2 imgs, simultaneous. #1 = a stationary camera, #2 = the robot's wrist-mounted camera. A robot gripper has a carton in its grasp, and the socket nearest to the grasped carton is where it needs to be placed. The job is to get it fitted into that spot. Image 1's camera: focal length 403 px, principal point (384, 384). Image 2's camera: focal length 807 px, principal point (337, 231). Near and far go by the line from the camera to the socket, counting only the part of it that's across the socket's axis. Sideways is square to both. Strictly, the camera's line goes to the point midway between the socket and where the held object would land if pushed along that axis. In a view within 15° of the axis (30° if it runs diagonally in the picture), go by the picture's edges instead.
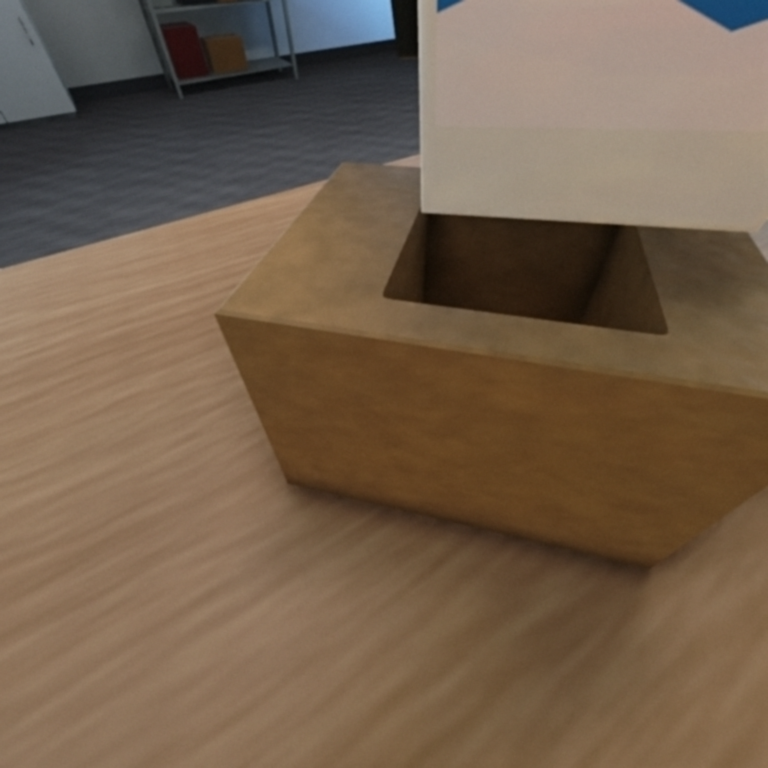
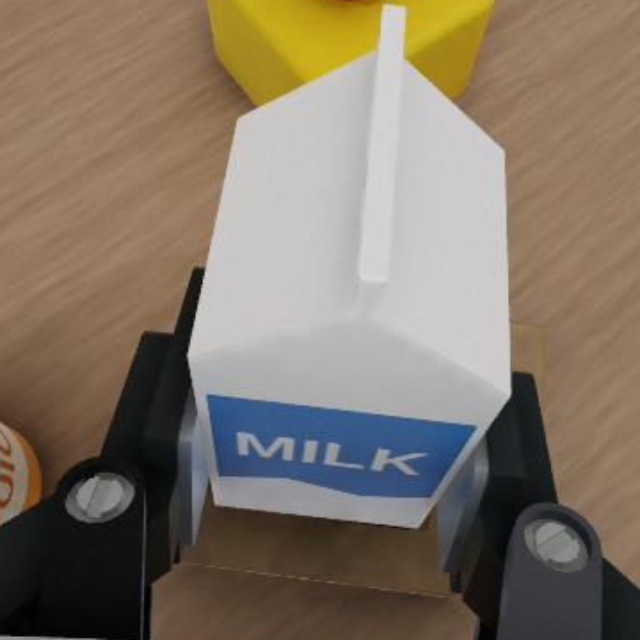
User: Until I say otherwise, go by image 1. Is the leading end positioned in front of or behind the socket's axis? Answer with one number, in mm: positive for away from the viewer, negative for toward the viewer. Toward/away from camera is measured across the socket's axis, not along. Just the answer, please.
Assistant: 3.0
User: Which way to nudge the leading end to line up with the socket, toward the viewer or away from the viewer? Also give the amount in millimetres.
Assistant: Toward, 3.0 mm
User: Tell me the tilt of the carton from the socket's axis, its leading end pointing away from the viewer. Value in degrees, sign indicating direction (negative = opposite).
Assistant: 10
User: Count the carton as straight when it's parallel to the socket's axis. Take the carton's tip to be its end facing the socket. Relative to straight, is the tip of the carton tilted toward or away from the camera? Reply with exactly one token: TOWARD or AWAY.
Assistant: AWAY
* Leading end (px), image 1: (574, 142)
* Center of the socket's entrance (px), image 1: (520, 245)
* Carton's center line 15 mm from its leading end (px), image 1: (609, 20)
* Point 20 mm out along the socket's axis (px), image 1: (550, 123)
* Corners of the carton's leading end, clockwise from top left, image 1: (459, 83), (699, 82), (758, 235), (420, 215)
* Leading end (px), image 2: (327, 418)
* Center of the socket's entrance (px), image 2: (345, 423)
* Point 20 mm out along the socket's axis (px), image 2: (349, 407)
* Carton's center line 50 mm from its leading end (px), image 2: (347, 314)
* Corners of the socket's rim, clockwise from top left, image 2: (268, 324), (442, 347), (429, 532), (239, 507)
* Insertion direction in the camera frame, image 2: [-0.04, 0.40, 0.92]
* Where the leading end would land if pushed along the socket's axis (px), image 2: (324, 432)
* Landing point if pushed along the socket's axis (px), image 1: (545, 240)
